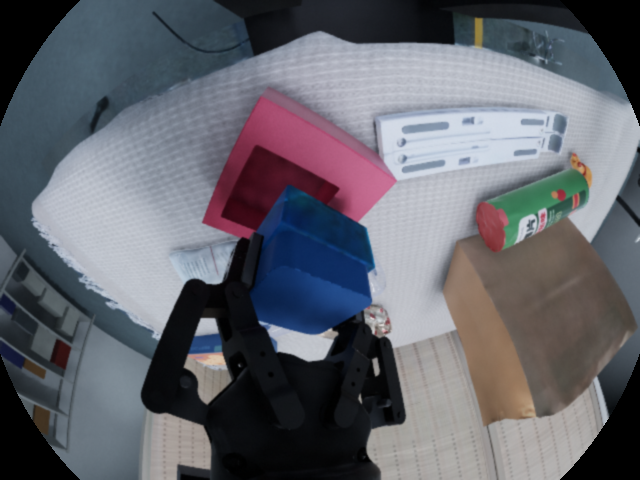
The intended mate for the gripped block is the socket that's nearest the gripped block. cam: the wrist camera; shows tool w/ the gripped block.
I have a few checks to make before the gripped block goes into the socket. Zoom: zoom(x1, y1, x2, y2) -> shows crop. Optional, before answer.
zoom(200, 80, 490, 370)
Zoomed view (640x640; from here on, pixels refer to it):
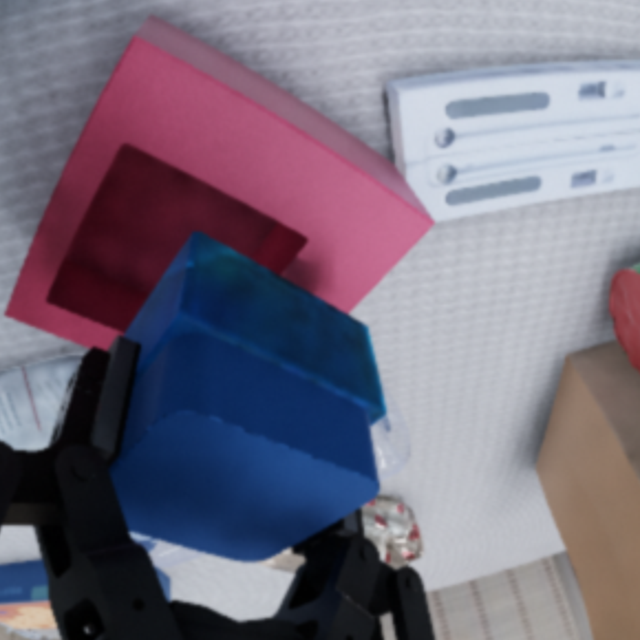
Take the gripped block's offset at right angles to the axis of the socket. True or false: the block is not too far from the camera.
False
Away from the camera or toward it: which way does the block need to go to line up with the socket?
toward
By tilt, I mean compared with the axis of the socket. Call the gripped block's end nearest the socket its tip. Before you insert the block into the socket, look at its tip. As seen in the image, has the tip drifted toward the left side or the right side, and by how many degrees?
The right side, 5 degrees
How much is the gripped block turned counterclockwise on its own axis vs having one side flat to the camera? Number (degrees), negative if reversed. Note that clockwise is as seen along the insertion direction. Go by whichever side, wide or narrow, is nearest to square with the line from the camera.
-30
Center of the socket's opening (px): (169, 269)
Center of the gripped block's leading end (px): (231, 346)
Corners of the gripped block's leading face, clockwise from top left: (195, 228), (370, 327), (257, 428), (104, 364)
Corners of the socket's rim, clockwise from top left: (123, 141), (310, 239), (206, 364), (44, 301)
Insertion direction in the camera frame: [-0.10, -0.70, 0.70]
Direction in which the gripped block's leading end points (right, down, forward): [-0.01, -0.71, 0.71]
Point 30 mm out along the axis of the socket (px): (166, 329)
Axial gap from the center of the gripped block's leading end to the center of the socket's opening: 21.2 mm
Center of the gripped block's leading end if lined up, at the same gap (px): (167, 310)
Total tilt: 5 degrees
